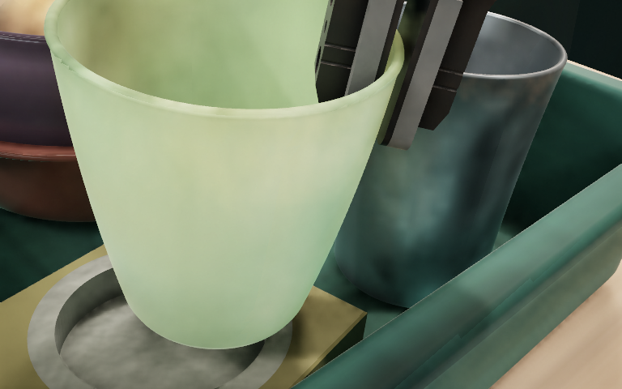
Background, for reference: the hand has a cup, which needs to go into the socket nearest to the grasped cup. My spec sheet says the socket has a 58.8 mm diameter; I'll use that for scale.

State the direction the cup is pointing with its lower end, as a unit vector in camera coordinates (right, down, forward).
[-0.12, 0.79, 0.60]

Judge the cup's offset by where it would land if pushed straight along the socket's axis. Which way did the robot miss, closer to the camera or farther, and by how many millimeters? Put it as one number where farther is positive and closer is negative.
+10.9 mm

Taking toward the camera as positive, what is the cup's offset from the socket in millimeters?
-10.9 mm

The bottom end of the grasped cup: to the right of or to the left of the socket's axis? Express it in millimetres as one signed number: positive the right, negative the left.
14.7

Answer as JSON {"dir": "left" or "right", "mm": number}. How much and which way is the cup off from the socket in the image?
{"dir": "right", "mm": 14.7}

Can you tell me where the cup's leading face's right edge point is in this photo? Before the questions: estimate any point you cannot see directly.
(304, 281)

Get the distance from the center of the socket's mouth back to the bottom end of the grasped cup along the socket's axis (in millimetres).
4.7 mm

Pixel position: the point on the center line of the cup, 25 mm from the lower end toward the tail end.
(220, 217)

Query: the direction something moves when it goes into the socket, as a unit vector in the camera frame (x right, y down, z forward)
[-0.10, 0.85, 0.52]

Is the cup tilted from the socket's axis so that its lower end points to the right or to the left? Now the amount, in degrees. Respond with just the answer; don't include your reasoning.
left, 1 deg

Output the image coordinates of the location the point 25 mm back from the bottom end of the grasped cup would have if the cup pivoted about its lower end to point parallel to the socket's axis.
(219, 211)

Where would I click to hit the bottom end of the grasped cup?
(216, 282)

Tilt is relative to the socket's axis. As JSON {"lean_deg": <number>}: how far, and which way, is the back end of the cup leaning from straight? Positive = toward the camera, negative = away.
{"lean_deg": 6}

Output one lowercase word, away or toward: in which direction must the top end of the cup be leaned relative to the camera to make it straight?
away

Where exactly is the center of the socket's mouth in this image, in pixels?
(164, 319)
